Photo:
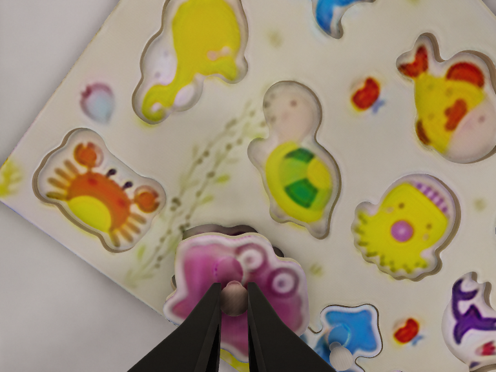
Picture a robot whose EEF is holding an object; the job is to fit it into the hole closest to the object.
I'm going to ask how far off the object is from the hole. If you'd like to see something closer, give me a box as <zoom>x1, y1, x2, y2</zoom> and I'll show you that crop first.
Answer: <zoom>110, 122, 360, 372</zoom>
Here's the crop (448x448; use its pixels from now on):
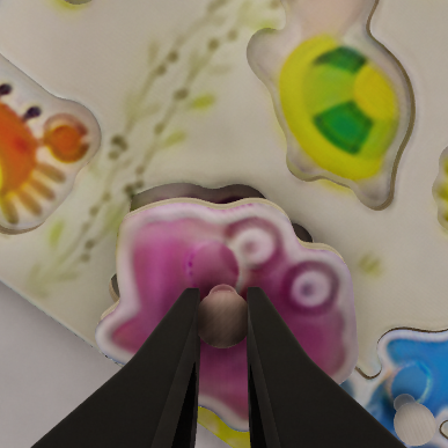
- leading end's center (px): [231, 303]
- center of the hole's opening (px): [219, 271]
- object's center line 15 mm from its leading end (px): [233, 342]
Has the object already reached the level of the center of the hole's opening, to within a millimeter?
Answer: no
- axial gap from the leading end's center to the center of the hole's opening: 27.1 mm
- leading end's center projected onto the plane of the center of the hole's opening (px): [229, 253]
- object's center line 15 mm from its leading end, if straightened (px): [233, 342]
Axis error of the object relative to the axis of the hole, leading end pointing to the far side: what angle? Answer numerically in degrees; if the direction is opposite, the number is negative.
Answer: 0
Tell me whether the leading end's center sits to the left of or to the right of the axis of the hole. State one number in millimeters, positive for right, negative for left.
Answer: 3.0
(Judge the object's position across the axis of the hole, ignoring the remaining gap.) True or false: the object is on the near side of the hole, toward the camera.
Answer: True
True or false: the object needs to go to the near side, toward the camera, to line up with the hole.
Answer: False
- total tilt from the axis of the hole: 0°
